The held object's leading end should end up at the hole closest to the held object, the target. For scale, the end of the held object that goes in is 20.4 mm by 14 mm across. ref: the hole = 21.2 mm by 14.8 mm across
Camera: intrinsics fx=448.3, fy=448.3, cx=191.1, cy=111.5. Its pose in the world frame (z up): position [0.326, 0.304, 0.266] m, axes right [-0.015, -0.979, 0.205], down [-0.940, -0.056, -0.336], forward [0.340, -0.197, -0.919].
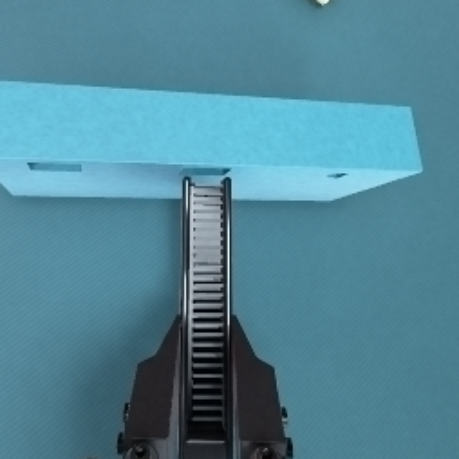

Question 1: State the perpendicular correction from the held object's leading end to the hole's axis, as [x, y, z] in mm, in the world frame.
[0.0, -0.3, -3.6]
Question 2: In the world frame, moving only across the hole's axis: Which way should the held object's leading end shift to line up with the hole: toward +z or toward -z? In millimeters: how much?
Hard to tell from this view: probably between 6.0 mm -z and 6.0 mm +z. I'd look again from closer, or from another side.
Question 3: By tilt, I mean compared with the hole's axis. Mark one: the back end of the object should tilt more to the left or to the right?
right
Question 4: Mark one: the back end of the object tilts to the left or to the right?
left
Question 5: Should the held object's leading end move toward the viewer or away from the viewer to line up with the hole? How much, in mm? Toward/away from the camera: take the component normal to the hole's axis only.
Hard to tell from this view: somewhere between 6.0 mm toward and 10.0 mm away. I'd look again from closer, or from another side.
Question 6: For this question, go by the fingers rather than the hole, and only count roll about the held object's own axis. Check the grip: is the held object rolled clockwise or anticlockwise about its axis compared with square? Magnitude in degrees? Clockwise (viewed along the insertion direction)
Clockwise, 6 degrees
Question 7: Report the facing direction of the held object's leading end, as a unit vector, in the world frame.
[0.99, -0.01, 0.10]
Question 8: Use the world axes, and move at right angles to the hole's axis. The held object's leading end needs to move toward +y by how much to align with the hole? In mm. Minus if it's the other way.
-0.3
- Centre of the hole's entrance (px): [204, 171]
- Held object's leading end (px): [206, 177]
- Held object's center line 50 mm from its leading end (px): [205, 301]
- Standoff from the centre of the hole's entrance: 3.5 mm
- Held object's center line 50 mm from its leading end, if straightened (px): [209, 302]
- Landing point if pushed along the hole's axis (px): [205, 169]
